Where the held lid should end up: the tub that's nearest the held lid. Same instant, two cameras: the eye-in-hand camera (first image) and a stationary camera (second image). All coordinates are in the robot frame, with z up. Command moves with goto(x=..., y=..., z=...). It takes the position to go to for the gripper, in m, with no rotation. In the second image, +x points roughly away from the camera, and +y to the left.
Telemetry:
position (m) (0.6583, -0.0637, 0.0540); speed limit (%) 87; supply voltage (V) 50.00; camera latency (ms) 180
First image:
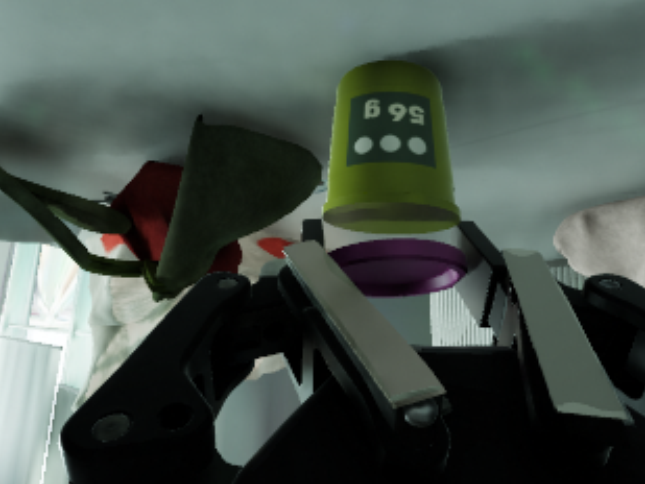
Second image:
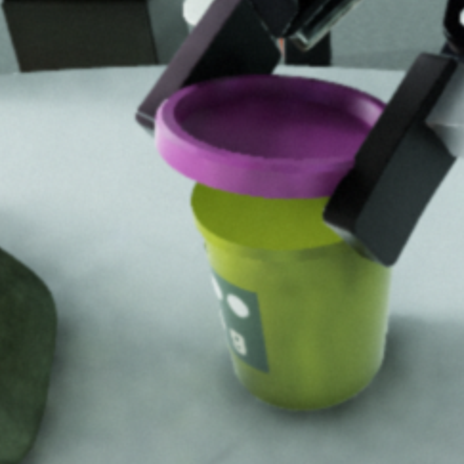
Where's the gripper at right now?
(0.6583, -0.0637, 0.0540)

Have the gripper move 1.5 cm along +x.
goto(x=0.6733, y=-0.0637, z=0.0540)

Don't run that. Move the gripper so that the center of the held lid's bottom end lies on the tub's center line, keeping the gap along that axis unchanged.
goto(x=0.6638, y=-0.0657, z=0.0540)
